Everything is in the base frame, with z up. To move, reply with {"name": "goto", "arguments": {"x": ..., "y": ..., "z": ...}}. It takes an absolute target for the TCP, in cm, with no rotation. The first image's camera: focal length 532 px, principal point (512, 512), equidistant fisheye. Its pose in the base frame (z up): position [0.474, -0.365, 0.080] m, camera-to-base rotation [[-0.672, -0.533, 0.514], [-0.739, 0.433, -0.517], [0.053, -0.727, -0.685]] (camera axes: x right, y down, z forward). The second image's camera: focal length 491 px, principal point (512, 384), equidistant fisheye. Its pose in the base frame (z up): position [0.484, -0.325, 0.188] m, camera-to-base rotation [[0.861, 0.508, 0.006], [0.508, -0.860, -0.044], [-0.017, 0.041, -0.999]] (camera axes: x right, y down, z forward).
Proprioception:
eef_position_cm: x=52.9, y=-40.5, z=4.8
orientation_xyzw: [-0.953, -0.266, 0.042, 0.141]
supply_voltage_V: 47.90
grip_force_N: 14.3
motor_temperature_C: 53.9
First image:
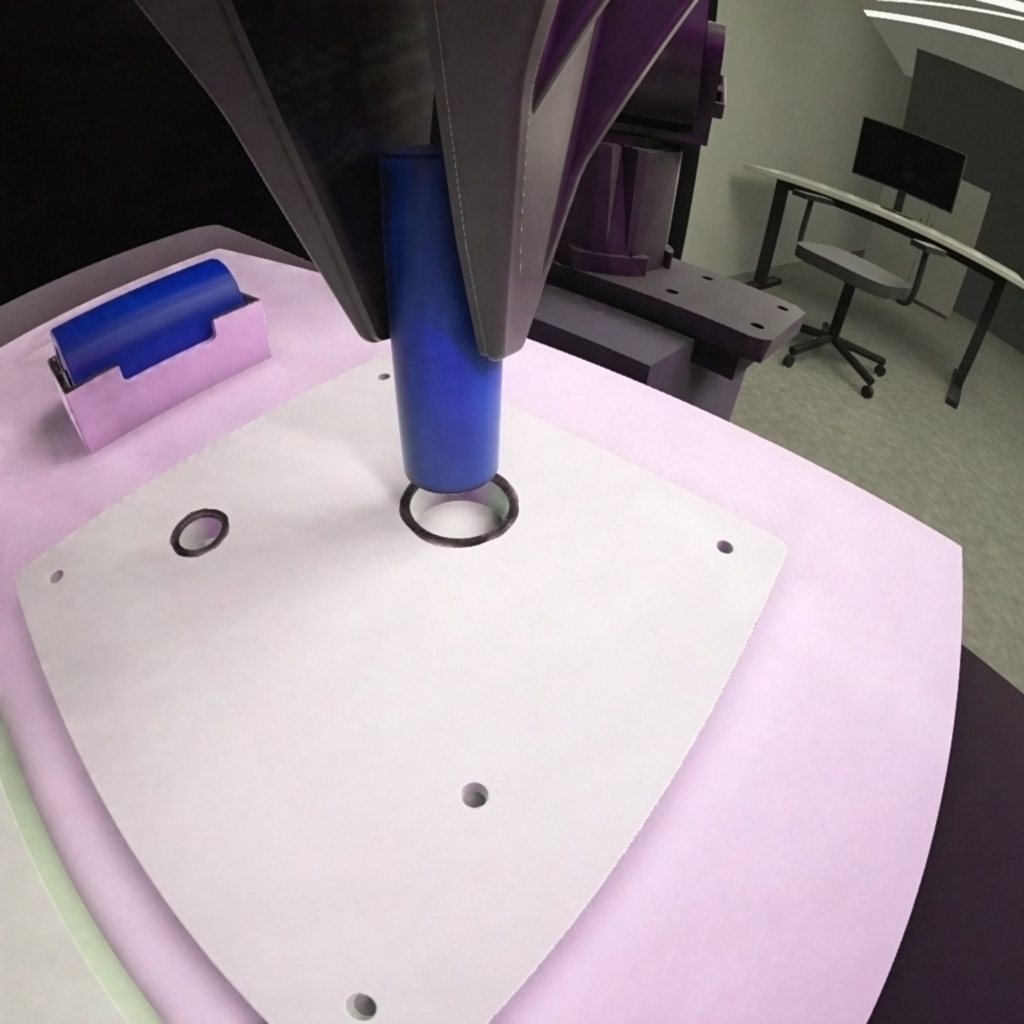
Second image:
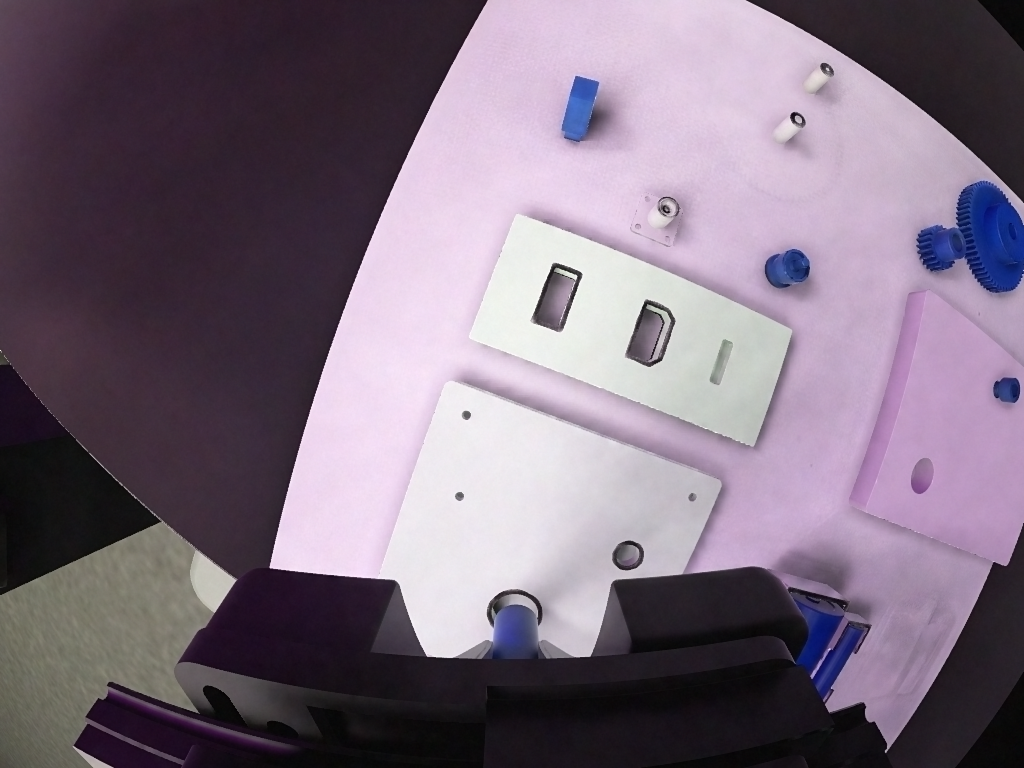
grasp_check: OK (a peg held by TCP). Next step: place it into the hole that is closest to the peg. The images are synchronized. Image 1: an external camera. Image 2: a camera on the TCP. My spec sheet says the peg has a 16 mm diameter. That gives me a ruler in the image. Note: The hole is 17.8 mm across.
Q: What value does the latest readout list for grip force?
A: 14.3 N
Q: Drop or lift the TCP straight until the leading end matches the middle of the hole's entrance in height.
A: {"name": "goto", "arguments": {"x": 52.9, "y": -40.5, "z": 3.8}}
